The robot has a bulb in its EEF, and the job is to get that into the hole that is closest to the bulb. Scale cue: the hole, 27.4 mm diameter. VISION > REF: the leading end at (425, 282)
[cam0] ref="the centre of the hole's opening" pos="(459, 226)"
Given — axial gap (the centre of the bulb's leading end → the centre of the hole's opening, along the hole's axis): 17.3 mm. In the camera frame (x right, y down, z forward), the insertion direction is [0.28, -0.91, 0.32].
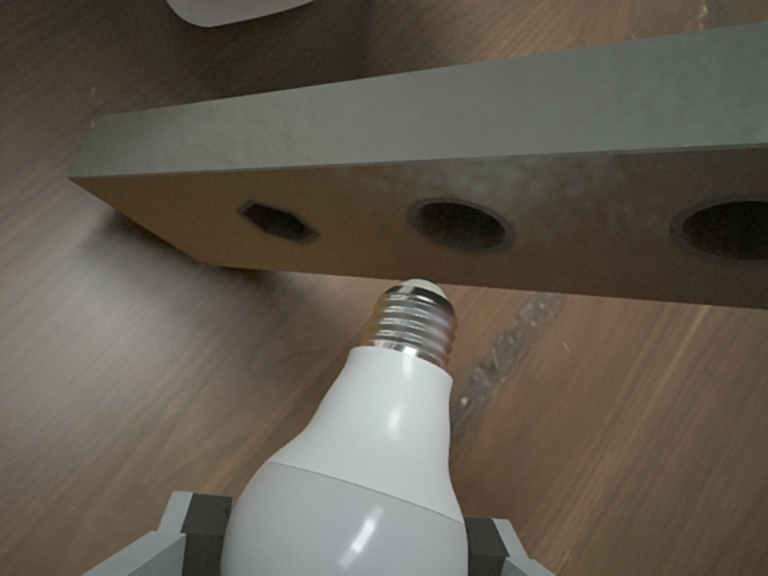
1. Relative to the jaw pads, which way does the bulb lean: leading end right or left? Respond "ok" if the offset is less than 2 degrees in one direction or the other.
right

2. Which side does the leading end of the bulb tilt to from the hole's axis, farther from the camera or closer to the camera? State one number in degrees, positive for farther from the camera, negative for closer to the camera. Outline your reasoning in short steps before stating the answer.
If it were straight, the bulb would be seen about 70° from end-on
It's seen about 65° from end-on
Its tail end leans 70 - 65 = 5° closer to the camera, so its leading end points farther from the camera
=> 5

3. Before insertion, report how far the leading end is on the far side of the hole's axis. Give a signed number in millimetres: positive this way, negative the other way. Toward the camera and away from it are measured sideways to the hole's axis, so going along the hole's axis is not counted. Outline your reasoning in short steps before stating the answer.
Leading end at (425, 282), hole at (459, 226)
Gap along the axis ≈ 17.3 mm
Pushed straight in, it lands at (439, 231)
Its miss has a component of 9.8 px farther from the camera
Scale that way ≈ 1.45 px/mm
Offset = 9.8 / 1.45 = 6.8 mm
=> 6.8

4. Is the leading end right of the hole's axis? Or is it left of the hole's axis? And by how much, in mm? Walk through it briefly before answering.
Leading end at (425, 282), hole at (459, 226)
Gap along the axis ≈ 17.3 mm
Pushed straight in, it lands at (439, 231)
Its miss has a component of 17.9 px left
Scale that way ≈ 3.32 px/mm
Offset = 17.9 / 3.32 = 5.4 mm
=> 5.4 mm left

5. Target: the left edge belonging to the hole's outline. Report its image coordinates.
(415, 215)

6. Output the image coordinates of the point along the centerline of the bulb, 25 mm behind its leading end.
(403, 359)

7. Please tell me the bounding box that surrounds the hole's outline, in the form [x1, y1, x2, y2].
[415, 202, 505, 248]

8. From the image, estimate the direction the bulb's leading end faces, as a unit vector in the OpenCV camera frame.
[0.28, -0.87, 0.39]

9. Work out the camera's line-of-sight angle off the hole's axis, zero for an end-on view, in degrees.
64

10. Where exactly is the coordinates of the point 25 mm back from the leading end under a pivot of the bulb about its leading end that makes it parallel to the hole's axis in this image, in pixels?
(403, 361)
